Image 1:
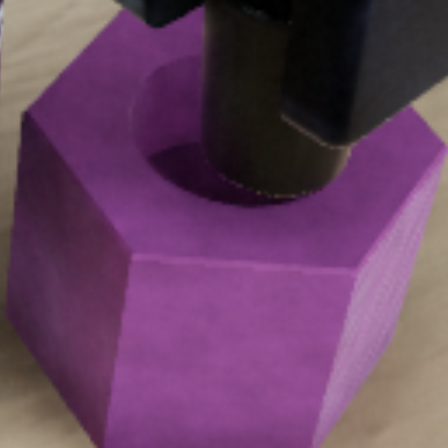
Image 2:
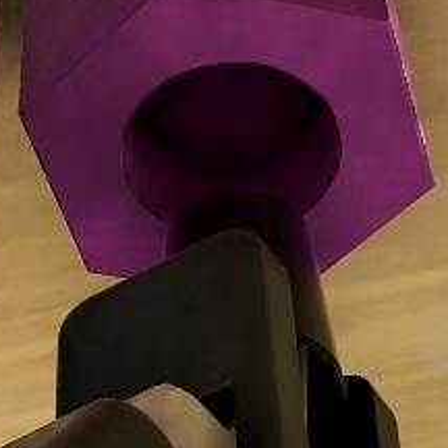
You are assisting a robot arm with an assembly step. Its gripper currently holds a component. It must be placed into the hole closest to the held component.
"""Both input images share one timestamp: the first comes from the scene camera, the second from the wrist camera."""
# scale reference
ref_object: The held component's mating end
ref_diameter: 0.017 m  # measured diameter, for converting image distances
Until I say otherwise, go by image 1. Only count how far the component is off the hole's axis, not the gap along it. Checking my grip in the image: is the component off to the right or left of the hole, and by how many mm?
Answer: Right, 4 mm

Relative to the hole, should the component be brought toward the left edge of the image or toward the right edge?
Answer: It should be brought toward the left edge.

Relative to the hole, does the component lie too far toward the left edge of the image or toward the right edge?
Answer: It lies too far toward the right edge.

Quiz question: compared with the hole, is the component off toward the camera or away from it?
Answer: Toward it
